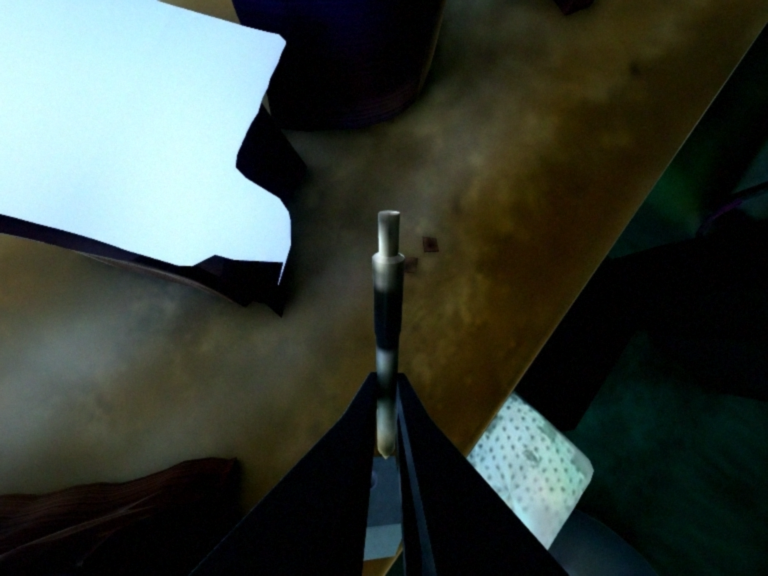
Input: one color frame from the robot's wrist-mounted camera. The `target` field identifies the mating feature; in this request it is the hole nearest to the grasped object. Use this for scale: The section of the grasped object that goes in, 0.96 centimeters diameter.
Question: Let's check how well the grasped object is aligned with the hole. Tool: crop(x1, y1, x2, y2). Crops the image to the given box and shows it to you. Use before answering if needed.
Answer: crop(320, 390, 430, 500)
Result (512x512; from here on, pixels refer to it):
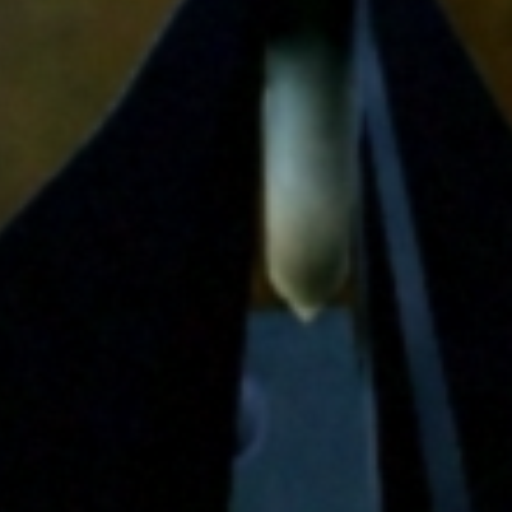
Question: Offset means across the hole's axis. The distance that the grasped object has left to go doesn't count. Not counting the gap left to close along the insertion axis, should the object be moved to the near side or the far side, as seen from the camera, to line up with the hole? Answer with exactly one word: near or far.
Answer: near
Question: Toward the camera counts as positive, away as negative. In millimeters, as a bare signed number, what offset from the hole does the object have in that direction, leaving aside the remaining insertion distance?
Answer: -5
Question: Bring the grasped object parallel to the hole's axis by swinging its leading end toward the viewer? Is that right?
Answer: Yes
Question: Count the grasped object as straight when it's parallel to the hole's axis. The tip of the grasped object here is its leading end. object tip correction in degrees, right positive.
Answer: -7
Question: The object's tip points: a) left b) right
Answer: b
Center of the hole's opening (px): (219, 413)
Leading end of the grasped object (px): (307, 317)
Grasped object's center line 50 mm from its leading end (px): (310, 73)
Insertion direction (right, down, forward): [-0.15, 0.90, 0.40]
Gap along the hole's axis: 15 mm
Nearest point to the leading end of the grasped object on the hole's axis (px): (235, 341)
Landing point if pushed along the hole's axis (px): (289, 388)
